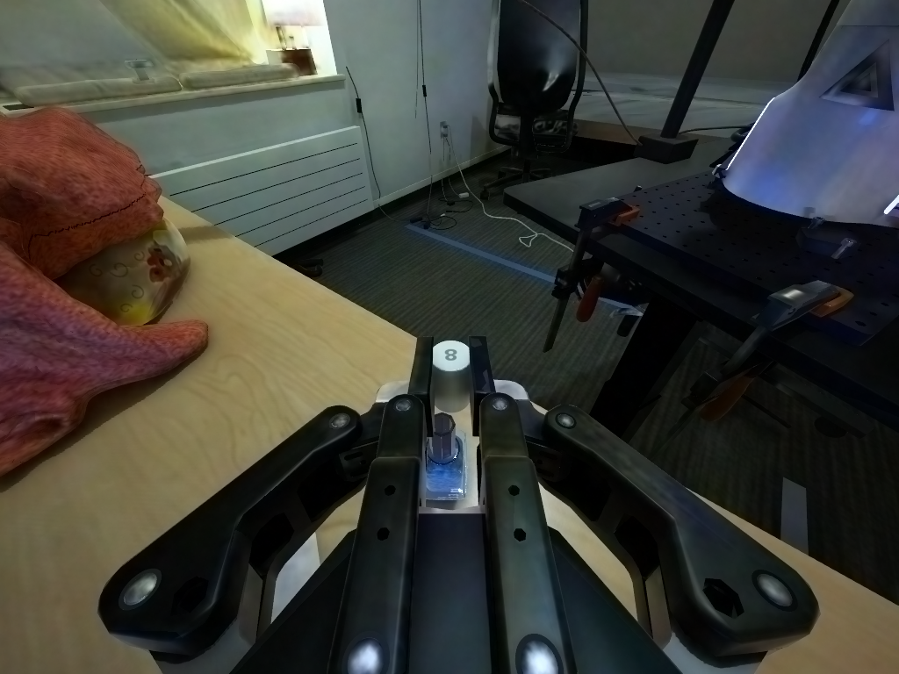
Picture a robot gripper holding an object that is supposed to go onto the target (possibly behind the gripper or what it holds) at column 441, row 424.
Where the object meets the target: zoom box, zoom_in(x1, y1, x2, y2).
zoom_in(350, 340, 490, 480)
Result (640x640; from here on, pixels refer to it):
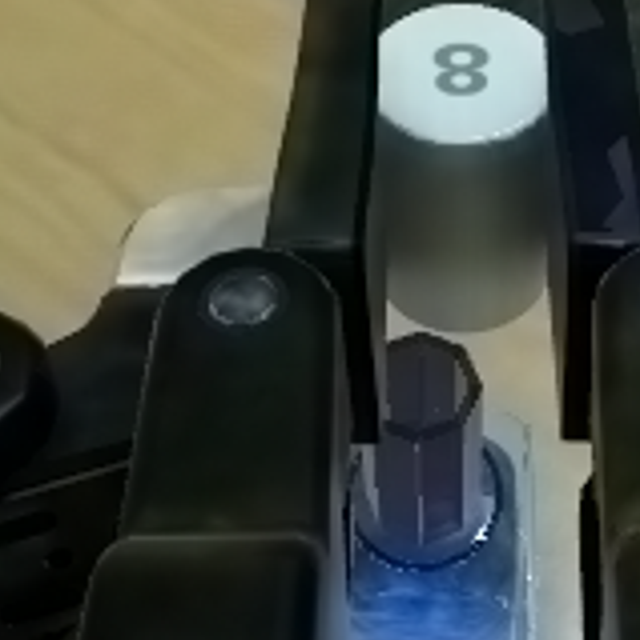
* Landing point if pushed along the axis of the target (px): (463, 366)
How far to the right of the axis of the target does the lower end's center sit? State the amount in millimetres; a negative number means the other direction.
4.8
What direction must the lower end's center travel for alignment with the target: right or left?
Left
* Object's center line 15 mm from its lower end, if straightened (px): (462, 162)
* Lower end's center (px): (462, 258)
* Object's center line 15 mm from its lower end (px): (462, 161)
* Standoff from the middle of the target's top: 20.1 mm
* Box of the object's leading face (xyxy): [373, 187, 552, 335]
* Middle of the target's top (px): (418, 384)
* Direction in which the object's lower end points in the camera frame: [0.01, 0.72, 0.69]
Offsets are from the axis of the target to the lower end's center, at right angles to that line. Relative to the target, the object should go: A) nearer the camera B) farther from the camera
A
